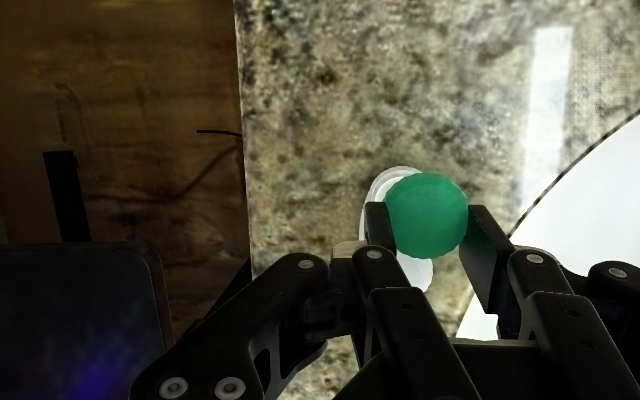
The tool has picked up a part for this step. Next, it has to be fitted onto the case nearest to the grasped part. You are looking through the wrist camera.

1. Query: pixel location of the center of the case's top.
(402, 203)
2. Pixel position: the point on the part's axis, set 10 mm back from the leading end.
(426, 224)
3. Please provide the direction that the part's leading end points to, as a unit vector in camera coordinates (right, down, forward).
[0.10, -0.36, 0.93]
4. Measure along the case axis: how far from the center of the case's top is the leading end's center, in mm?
29.5 mm
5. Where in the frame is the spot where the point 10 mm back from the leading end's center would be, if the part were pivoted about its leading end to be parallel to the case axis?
(425, 221)
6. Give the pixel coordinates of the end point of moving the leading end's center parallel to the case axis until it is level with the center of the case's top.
(418, 193)
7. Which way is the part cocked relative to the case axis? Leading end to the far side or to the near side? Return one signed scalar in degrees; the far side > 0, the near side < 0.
-6
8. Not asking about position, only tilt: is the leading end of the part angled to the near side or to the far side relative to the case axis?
near side
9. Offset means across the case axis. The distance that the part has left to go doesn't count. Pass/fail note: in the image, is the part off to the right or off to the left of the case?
Off to the right
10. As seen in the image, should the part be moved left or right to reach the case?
Left
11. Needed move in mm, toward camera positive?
-3.3 mm
